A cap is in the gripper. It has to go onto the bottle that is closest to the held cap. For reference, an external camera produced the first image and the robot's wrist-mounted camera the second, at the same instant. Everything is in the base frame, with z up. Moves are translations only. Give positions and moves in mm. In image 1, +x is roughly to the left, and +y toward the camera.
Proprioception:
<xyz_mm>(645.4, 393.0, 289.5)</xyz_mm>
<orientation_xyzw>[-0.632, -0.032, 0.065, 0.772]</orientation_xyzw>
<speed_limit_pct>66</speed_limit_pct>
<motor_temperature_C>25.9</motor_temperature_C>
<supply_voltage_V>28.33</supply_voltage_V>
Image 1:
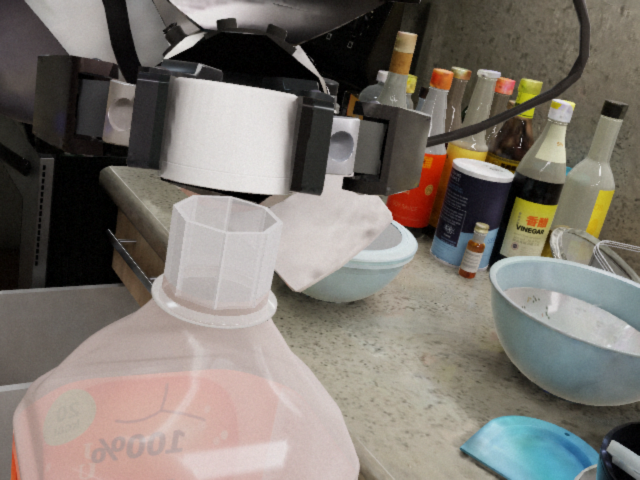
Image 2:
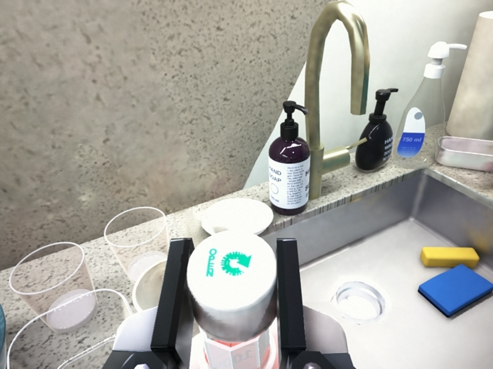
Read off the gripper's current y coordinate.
393.0
